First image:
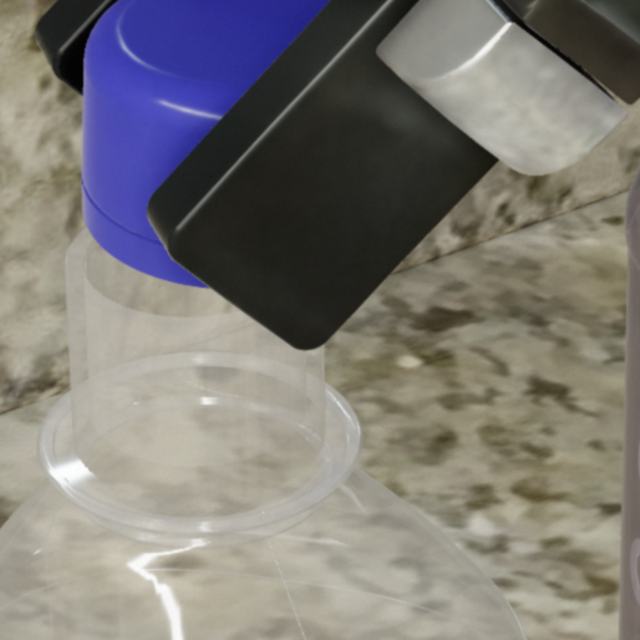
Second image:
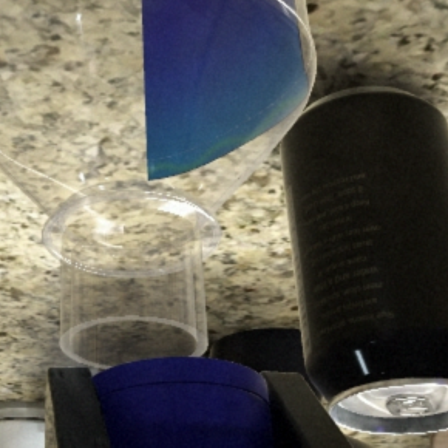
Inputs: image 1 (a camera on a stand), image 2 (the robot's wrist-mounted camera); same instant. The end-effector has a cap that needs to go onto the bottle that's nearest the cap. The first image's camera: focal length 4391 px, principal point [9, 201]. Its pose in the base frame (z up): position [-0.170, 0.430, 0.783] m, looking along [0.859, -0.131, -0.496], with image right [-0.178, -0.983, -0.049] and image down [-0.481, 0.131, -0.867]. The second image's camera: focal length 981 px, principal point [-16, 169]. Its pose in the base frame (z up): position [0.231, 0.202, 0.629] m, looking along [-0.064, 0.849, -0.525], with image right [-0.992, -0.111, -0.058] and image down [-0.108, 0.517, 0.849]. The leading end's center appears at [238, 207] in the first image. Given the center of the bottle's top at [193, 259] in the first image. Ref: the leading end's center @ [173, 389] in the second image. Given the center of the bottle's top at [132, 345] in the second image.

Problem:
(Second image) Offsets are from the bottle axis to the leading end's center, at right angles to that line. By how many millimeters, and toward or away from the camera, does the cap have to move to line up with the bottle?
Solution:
1.8 mm away from the camera.

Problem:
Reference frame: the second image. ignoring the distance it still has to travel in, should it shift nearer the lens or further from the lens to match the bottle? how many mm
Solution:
further from the lens, 1.8 mm

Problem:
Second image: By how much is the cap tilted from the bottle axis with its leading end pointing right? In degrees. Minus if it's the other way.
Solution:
-1.9

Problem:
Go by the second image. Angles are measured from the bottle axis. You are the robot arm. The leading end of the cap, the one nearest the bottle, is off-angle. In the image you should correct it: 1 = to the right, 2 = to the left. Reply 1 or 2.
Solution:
1
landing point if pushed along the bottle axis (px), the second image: [171, 341]
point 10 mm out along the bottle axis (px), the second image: [134, 402]
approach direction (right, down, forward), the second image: [0.06, -0.85, 0.53]
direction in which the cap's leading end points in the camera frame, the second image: [0.03, -0.85, 0.53]
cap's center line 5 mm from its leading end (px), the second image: [175, 419]

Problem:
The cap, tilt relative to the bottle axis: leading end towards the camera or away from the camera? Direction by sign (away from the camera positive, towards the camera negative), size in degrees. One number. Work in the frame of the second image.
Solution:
0.2
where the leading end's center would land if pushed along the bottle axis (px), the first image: [240, 283]
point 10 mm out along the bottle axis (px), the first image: [190, 170]
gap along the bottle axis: 8.5 mm

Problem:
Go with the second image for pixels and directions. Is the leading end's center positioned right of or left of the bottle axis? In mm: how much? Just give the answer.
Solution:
right, 6.4 mm

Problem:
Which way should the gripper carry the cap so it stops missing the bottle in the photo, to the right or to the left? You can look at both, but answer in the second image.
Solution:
It should carry it to the left.
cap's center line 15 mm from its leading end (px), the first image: [237, 71]

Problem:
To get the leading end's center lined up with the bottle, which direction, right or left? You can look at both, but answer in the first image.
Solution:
left

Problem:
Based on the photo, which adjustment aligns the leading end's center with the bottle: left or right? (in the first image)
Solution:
left
